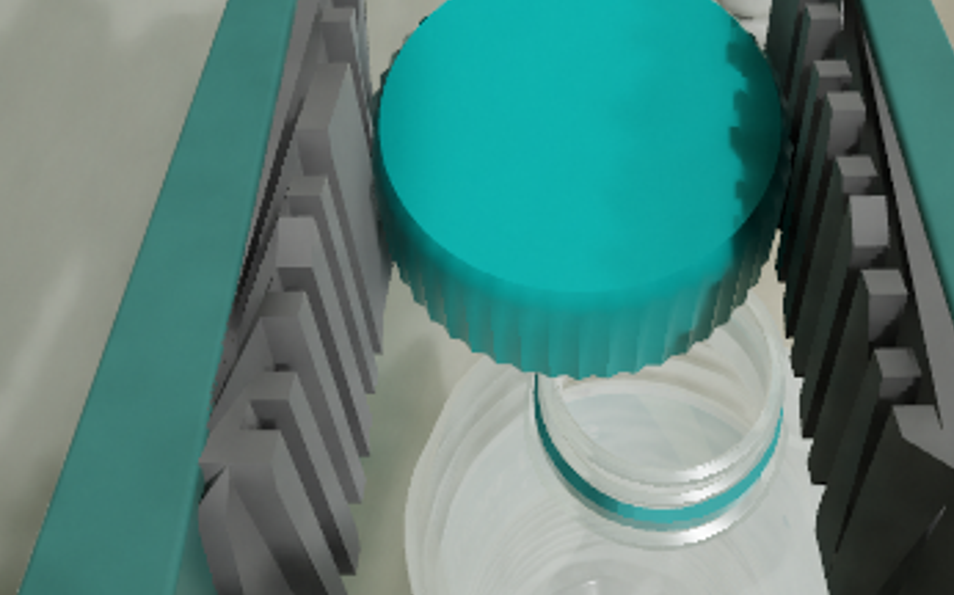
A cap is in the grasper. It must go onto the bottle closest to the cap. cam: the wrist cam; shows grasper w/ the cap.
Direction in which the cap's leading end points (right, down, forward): [0.02, 0.57, 0.82]
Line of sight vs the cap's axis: 30°
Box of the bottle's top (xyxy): [538, 246, 787, 484]
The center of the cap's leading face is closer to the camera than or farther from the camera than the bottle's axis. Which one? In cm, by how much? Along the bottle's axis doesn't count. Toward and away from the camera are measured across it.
0.3 cm closer
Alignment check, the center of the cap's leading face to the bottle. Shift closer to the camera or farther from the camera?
Farther
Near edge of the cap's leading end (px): (559, 379)
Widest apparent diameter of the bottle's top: 251 px
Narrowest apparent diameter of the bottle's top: 230 px
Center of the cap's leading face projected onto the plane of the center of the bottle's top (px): (580, 380)
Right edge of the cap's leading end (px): (777, 208)
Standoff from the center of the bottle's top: 4.2 cm
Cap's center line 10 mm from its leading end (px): (579, 124)
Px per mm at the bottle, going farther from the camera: 8.4
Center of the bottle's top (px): (662, 358)
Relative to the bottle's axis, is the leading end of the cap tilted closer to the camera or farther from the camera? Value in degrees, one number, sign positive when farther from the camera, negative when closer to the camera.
-1
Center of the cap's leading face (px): (579, 192)
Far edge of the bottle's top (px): (668, 246)
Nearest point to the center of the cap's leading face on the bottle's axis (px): (691, 165)
